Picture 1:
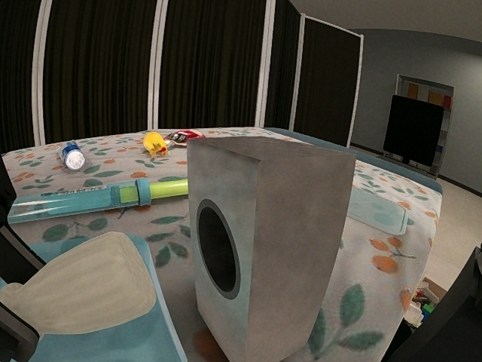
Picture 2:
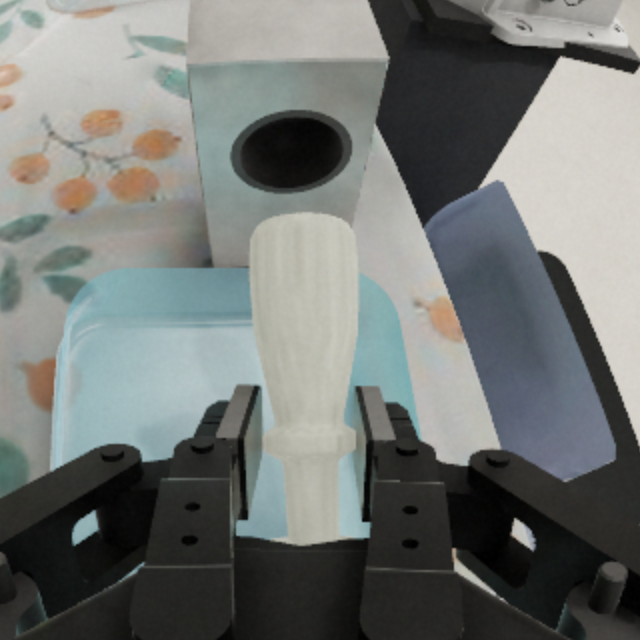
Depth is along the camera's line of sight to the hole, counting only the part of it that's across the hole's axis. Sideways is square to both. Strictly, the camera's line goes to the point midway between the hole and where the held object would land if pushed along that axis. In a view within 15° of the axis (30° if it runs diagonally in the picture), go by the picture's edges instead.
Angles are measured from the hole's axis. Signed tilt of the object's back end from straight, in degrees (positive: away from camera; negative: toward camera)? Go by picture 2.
+17°
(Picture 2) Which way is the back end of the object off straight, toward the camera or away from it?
Away from the camera, by 17°.
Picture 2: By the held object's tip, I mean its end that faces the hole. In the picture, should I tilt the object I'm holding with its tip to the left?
Yes
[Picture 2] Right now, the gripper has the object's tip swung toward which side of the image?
Right
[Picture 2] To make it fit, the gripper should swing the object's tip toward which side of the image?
Left
